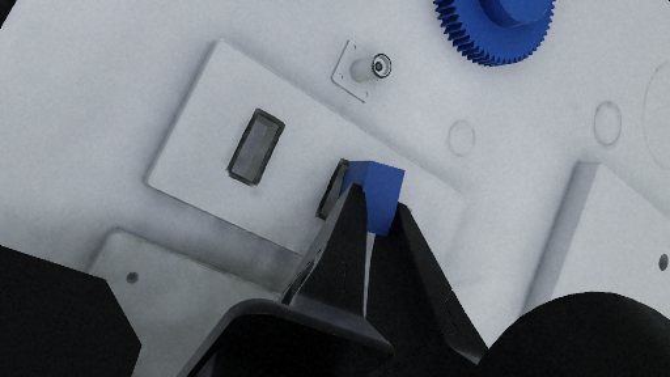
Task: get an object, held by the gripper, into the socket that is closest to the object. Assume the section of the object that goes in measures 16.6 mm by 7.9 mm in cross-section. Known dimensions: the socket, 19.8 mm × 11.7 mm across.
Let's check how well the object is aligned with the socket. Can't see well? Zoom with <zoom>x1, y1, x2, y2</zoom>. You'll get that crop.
<zoom>290, 130, 430, 270</zoom>
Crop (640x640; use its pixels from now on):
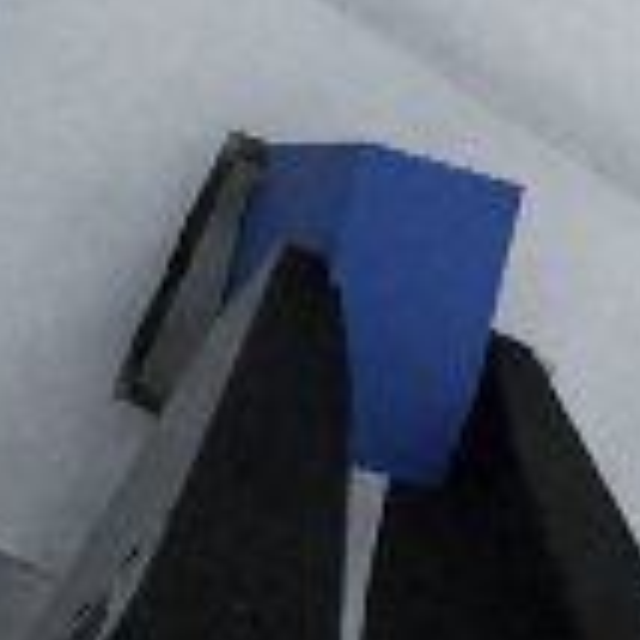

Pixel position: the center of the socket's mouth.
[245, 298]

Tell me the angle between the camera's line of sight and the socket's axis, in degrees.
31

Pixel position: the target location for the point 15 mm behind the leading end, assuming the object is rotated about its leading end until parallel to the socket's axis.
[381, 315]

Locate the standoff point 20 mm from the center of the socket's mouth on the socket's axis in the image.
[390, 320]

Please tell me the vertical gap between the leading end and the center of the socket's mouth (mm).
3.6

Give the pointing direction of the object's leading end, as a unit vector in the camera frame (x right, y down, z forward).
[-0.32, -0.03, 0.95]

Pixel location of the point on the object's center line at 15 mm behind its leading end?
[345, 308]

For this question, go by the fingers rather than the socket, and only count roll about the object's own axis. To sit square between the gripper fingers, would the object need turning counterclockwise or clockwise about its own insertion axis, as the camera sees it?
Clockwise

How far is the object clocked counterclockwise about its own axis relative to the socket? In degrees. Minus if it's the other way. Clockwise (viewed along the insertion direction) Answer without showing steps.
+12

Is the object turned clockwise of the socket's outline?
No.

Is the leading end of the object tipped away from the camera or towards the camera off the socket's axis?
away

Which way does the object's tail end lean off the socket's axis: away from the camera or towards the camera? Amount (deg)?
11° towards

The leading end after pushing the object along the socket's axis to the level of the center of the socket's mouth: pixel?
[248, 295]

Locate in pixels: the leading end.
[272, 299]
